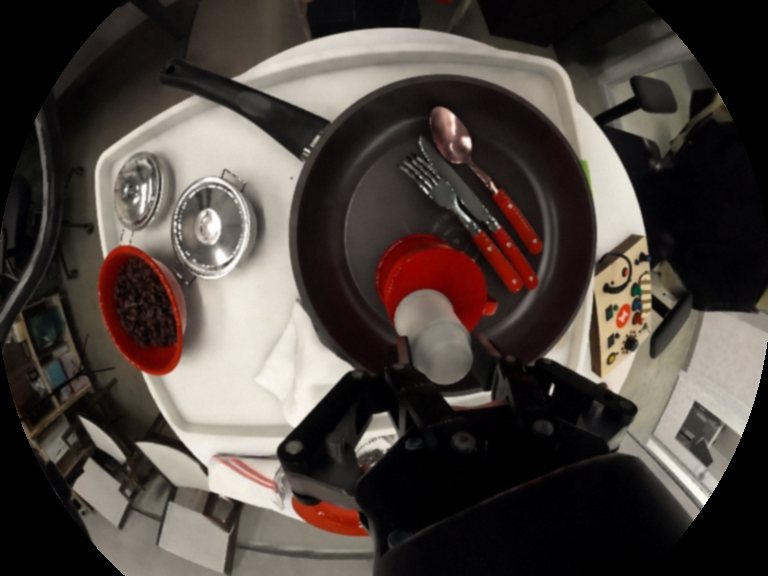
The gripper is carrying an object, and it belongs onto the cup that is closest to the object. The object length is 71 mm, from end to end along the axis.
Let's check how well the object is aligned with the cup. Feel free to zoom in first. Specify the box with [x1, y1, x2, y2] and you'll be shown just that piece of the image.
[320, 220, 550, 450]
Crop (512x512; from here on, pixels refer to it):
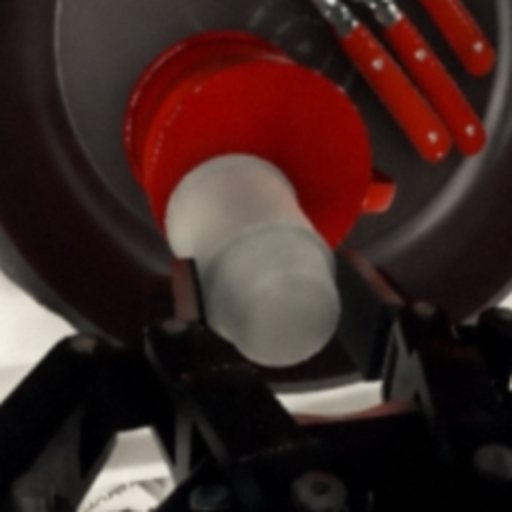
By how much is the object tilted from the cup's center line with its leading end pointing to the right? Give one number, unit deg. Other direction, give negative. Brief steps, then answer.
Leading end at [232, 218]
50 mm back along its center line: [268, 285]
If it were straight, that would be at [269, 284]
The difference has a component of 0.3 px to the left
At about 3.55 px/mm, that's 0.3 / 3.55 = 0.1 mm
Its rear end leans asin(0.1 / 50) = 0° that way
=> 0
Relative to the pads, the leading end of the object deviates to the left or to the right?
left
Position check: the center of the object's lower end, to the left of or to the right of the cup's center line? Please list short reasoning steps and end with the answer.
Leading end at [232, 218], cup at [266, 178]
Gap along the axis ≈ 0.4 mm
Pushed straight on, it lands at [232, 218]
Its miss has a component of 31.8 px to the left
Scale that way ≈ 2.8 px/mm
Offset = 31.8 / 2.8 = 11.4 mm
=> left
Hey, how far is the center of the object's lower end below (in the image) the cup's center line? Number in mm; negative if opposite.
14.1
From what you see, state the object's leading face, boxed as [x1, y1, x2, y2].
[165, 153, 296, 278]
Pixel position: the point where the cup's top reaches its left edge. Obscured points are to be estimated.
[148, 181]
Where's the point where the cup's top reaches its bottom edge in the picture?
[258, 284]
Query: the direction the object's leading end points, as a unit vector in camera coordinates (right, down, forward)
[-0.06, -0.26, 0.96]
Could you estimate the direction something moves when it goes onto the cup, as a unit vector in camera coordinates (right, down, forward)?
[-0.06, -0.25, 0.97]
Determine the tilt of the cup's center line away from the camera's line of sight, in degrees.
23
